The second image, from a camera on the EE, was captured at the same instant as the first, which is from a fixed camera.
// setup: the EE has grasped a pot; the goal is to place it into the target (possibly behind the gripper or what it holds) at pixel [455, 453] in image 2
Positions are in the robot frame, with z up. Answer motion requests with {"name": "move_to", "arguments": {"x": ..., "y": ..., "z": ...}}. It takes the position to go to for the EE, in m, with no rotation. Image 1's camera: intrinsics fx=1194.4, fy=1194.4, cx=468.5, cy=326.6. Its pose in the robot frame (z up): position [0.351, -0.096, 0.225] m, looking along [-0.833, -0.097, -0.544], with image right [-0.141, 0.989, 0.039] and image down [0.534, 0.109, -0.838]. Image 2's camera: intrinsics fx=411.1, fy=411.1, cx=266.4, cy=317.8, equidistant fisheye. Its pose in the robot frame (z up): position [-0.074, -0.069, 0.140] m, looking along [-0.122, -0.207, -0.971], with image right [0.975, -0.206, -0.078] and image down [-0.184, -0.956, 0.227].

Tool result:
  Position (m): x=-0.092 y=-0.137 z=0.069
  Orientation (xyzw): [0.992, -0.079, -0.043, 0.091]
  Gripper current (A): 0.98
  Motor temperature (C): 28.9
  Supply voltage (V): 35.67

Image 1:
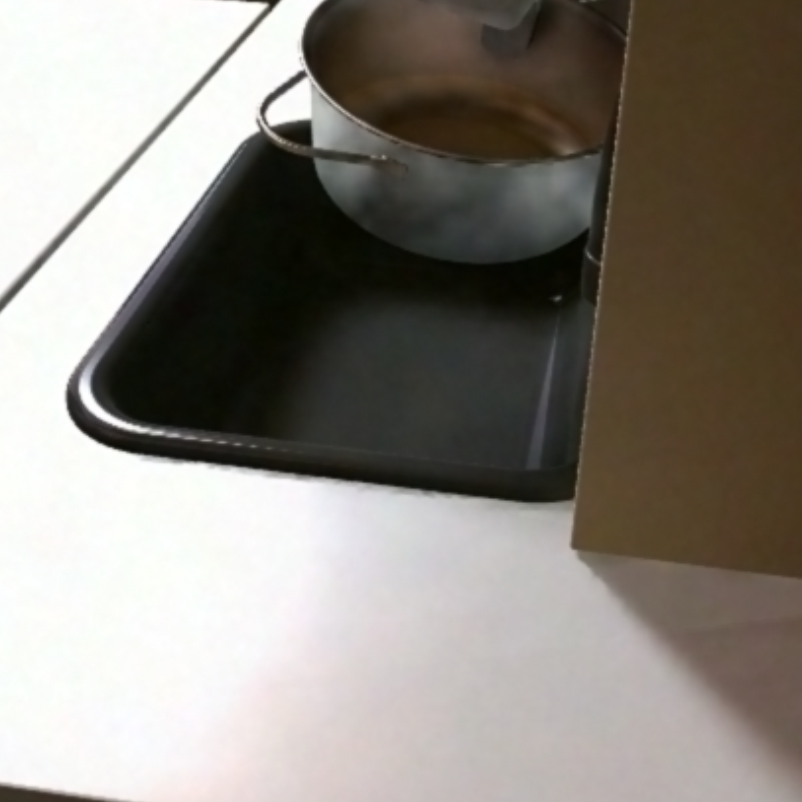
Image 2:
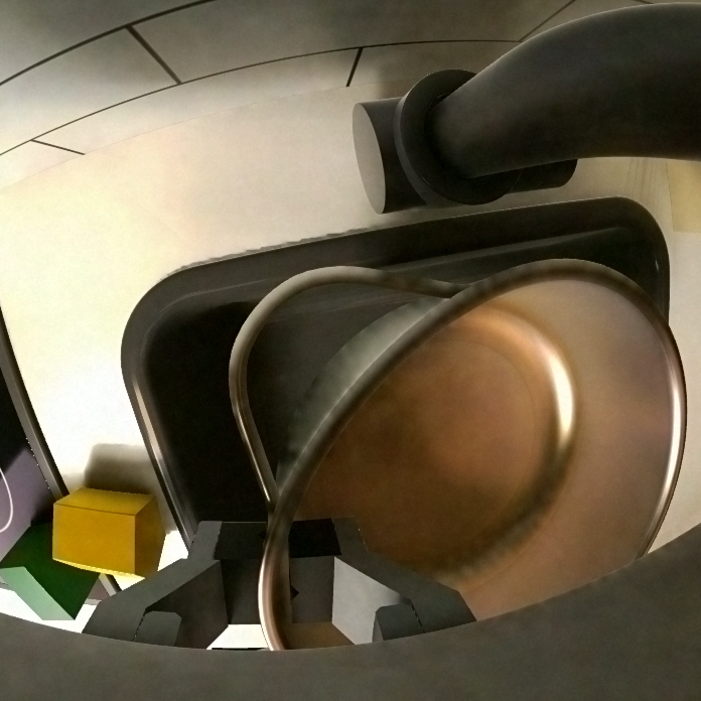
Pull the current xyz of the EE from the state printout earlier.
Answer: x=-0.092 y=-0.137 z=0.069
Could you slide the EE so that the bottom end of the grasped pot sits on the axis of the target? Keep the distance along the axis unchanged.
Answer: {"name": "move_to", "arguments": {"x": -0.078, "y": -0.155, "z": 0.069}}
